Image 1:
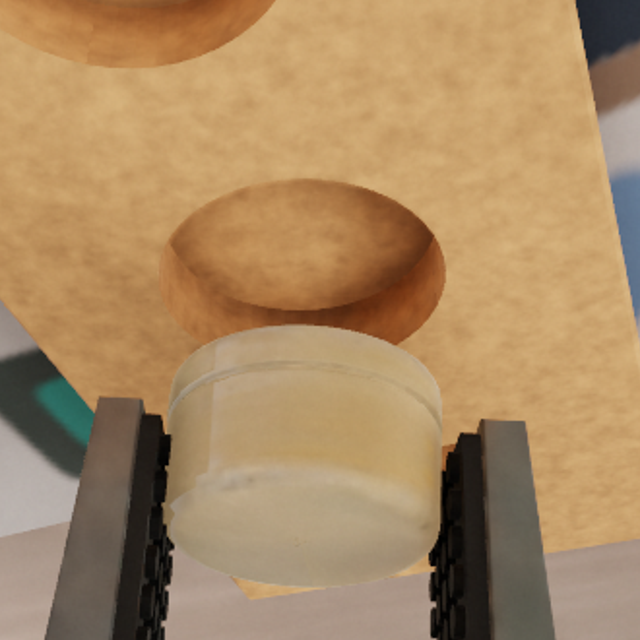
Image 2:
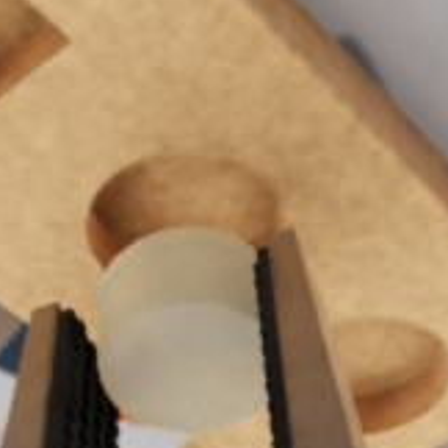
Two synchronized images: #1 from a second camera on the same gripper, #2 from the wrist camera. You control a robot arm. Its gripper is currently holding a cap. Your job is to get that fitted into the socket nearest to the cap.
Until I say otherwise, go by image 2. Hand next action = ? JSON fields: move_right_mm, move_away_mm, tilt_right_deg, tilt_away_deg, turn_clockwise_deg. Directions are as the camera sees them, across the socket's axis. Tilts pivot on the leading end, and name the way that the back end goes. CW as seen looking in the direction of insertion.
{"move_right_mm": 0.2, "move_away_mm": -0.1, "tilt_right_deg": -1, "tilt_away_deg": 6, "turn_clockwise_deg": 0}
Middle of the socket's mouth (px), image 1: [301, 283]
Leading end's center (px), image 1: [305, 396]
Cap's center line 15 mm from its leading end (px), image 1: [300, 522]
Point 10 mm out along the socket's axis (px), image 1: [302, 347]
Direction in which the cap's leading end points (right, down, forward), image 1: [0.05, -0.81, 0.59]
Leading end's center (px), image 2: [188, 300]
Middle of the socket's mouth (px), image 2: [186, 229]
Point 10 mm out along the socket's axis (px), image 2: [188, 269]
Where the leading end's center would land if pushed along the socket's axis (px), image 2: [185, 229]
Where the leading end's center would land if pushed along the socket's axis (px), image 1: [303, 283]
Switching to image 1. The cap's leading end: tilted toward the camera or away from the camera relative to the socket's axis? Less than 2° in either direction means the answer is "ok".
Toward
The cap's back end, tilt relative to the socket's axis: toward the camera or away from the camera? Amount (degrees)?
Away, 6°
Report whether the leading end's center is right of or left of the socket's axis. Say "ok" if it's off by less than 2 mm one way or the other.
ok
